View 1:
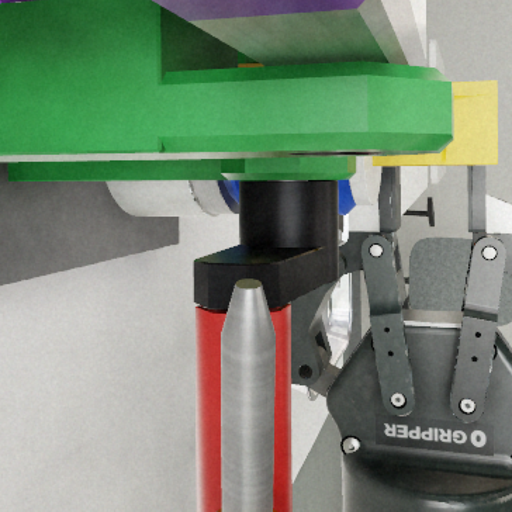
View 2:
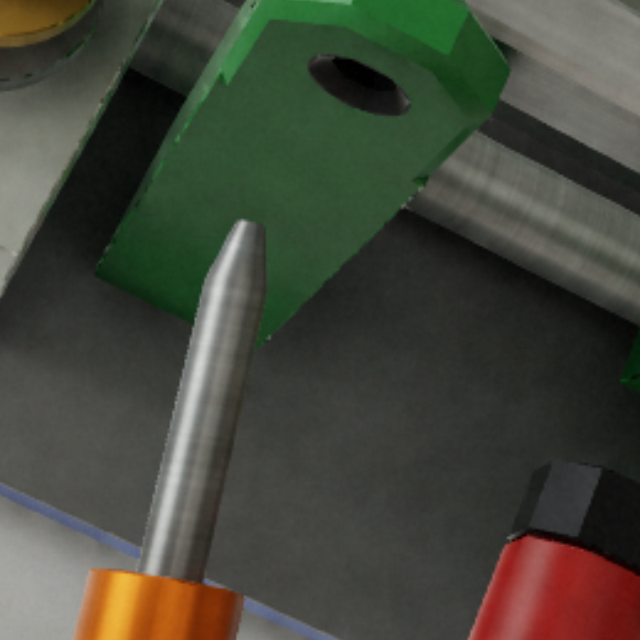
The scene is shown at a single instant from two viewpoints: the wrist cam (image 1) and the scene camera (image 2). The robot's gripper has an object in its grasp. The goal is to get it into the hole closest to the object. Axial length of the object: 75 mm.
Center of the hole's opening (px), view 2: [359, 85]
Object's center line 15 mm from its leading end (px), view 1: [247, 407]
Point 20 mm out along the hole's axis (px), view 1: [338, 340]
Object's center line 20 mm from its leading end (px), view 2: [202, 435]
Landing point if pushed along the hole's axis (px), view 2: [311, 102]
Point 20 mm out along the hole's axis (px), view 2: [268, 269]
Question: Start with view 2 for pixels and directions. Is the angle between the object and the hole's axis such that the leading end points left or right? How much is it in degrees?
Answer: Left, 14 degrees
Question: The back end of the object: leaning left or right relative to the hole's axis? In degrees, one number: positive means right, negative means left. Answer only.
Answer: +14
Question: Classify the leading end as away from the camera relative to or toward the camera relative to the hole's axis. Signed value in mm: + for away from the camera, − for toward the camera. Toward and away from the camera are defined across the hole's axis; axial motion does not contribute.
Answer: +8.9
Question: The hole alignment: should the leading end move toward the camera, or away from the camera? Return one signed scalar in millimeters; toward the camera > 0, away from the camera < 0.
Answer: +8.9
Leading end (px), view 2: [250, 224]
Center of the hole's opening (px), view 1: [336, 153]
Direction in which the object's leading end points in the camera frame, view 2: [0.15, -0.92, 0.37]
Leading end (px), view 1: [248, 283]
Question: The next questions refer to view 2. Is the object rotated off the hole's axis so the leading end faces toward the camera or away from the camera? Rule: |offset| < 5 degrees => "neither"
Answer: Toward
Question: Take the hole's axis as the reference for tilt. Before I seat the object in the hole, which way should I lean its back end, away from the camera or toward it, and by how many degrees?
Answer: Toward the camera, by 6 degrees.
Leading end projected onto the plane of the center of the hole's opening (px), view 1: [248, 153]
